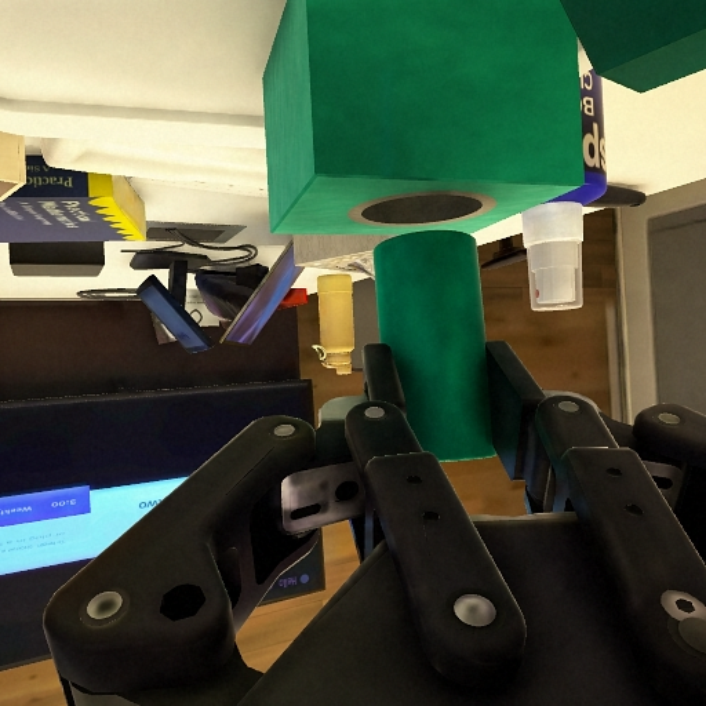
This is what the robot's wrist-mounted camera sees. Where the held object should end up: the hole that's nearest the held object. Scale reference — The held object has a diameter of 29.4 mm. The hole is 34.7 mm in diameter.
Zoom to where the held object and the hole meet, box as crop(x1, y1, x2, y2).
crop(250, 120, 690, 560)
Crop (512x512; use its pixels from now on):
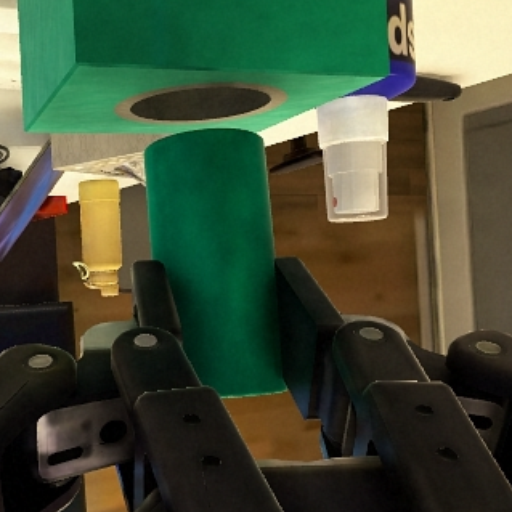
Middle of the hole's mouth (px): [199, 105]
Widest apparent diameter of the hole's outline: 141 px
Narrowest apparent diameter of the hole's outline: 32 px
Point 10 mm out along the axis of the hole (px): [201, 145]
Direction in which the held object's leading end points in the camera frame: [-0.07, -0.99, 0.12]
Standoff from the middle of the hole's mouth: 10.8 mm
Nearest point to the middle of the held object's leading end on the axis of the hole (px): [201, 149]
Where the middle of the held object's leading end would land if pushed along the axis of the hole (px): [200, 102]
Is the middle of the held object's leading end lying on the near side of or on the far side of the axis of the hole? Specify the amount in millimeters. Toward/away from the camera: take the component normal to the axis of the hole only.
Near side, 3.2 mm
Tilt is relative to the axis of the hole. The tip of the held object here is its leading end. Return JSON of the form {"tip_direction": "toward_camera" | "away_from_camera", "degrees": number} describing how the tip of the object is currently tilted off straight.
{"tip_direction": "away_from_camera", "degrees": 7}
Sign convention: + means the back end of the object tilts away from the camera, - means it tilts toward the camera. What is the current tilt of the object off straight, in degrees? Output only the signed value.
-7
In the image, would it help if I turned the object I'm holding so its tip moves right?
Yes
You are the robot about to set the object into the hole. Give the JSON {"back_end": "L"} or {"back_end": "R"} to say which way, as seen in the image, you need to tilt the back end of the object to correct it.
{"back_end": "L"}
